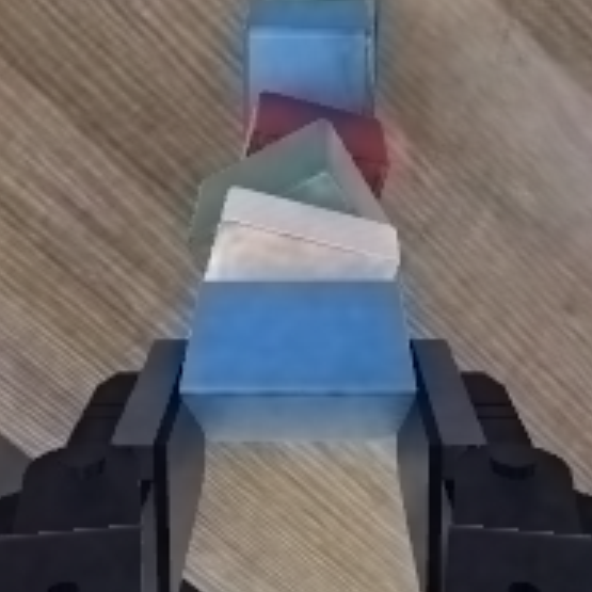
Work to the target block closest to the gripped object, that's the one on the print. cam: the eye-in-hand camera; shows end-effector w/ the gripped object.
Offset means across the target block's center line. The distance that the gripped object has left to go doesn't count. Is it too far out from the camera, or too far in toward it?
Too far in toward the camera, 2.2 mm.
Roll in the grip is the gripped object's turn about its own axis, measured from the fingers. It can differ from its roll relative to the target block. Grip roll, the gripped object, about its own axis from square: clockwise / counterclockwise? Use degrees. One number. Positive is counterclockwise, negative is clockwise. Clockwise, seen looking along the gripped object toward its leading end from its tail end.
0.2
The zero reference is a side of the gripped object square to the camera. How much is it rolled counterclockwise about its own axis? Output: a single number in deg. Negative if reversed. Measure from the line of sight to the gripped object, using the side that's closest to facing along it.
1.3
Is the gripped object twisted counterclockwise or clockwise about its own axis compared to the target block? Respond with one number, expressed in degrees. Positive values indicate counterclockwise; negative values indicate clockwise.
15.5
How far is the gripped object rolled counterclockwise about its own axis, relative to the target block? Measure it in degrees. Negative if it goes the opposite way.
15.5
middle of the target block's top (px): (289, 314)
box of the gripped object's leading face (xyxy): [200, 275, 399, 436]
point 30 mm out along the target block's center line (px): (285, 418)
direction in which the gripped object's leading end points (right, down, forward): [0.01, -0.34, 0.94]
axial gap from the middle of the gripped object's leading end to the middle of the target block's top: 17.4 mm
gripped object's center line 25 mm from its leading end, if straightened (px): (299, 459)
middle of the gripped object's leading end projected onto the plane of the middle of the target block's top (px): (301, 303)
